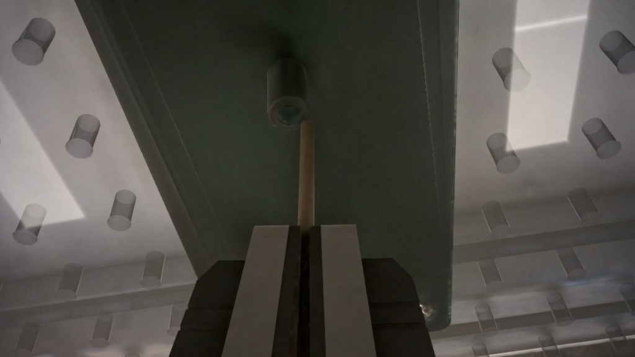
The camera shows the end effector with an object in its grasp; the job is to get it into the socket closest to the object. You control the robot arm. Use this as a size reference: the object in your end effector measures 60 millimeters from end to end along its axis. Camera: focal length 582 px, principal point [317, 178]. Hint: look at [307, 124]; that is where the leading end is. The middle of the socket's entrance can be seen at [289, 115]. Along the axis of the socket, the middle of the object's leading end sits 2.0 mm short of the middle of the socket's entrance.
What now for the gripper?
Tilt the object's back end 4° to the right, pivoting on its leading end. Shift the object 3 mm to the left and 1 mm nearer to the camera. Then guide it straight in.
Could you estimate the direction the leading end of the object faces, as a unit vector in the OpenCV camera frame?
[0.00, -0.67, 0.74]
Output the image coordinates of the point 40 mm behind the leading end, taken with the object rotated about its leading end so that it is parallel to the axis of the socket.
[324, 301]
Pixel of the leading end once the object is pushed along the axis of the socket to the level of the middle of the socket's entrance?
[306, 118]
